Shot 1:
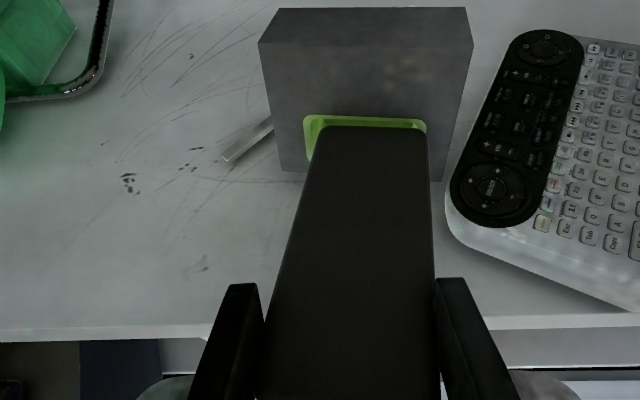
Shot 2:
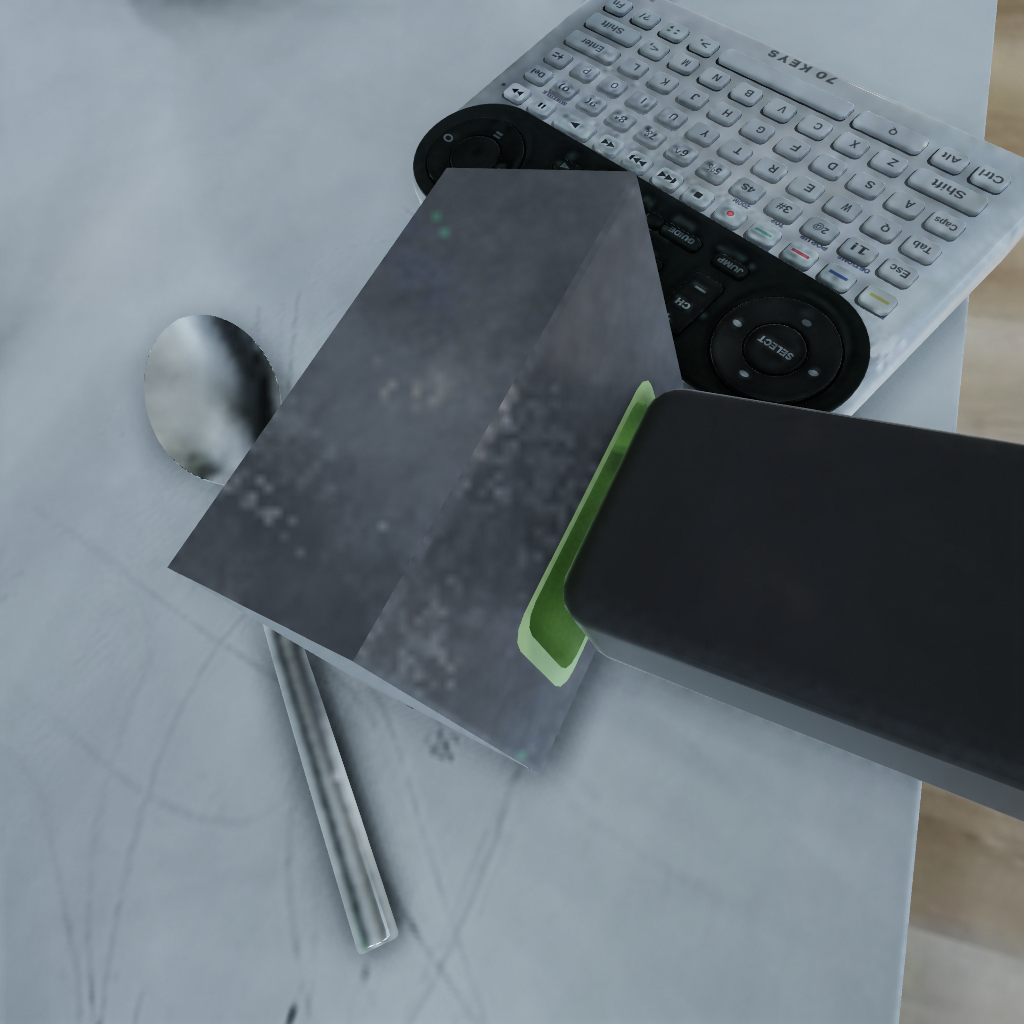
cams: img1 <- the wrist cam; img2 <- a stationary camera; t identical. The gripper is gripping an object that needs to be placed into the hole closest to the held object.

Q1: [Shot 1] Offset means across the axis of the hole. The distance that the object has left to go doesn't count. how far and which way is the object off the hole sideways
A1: 4.4 mm right
